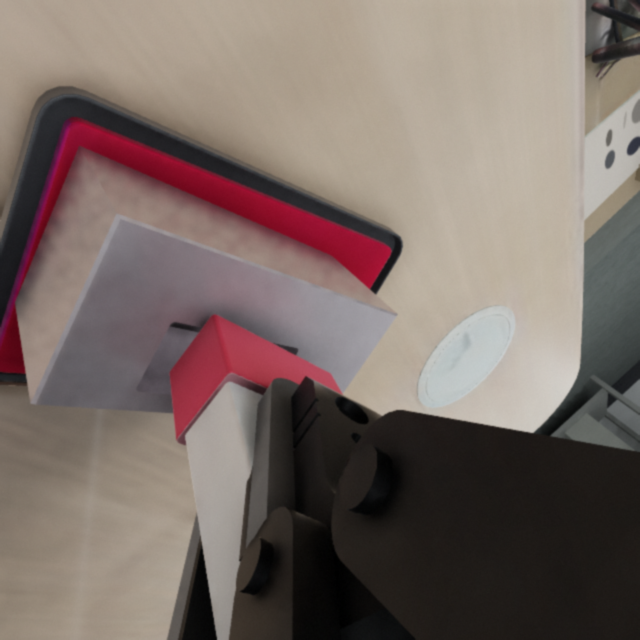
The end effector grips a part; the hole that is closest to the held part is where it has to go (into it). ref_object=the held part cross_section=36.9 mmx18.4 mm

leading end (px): (255, 373)
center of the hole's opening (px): (224, 368)
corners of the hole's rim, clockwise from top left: (171, 321), (299, 348), (264, 403), (134, 391)
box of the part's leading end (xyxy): [167, 312, 332, 423]
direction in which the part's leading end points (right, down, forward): [-0.32, -0.50, 0.81]
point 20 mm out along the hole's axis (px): (259, 424)
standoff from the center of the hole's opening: 5.9 mm
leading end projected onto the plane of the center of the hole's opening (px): (246, 359)
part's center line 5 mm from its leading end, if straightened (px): (264, 387)
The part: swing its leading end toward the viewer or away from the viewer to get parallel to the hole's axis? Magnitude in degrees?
11° toward
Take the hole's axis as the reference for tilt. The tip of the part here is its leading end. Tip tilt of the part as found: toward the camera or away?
As found, the tip is tilted 11° away from the camera.
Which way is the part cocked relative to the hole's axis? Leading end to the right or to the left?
right
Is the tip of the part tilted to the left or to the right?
The tip is tilted to the right.
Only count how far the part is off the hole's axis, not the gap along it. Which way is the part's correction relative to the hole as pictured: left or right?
Left
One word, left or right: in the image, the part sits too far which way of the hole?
right
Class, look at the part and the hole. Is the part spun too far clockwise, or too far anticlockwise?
clockwise
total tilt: 14°
